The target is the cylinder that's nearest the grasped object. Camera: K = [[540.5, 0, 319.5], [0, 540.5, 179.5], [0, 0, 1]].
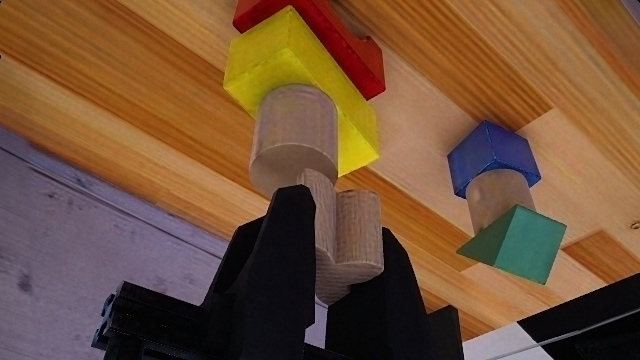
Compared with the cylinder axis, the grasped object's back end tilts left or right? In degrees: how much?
1° left
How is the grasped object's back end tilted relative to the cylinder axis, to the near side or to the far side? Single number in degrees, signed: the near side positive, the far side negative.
-1
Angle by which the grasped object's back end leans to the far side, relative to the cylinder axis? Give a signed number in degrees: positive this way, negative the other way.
1
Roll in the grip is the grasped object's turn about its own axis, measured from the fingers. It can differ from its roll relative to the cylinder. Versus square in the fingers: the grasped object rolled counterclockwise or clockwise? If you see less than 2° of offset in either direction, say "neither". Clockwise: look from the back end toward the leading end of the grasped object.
Counterclockwise
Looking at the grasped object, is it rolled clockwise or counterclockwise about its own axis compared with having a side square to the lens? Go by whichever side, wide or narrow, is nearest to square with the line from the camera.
Clockwise
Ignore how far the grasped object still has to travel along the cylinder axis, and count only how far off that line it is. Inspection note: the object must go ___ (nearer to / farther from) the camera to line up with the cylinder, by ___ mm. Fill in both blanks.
Farther from, 4.5 mm
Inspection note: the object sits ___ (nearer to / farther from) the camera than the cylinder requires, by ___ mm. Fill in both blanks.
Nearer to, 4.5 mm
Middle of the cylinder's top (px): (293, 176)
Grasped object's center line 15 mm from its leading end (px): (323, 248)
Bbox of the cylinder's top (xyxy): [248, 143, 338, 204]
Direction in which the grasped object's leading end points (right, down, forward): [0.03, -0.74, 0.67]
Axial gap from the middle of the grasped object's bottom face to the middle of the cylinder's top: 15.7 mm
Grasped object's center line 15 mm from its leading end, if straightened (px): (324, 248)
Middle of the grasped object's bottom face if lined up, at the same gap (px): (290, 214)
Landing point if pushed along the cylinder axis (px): (325, 167)
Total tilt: 1°
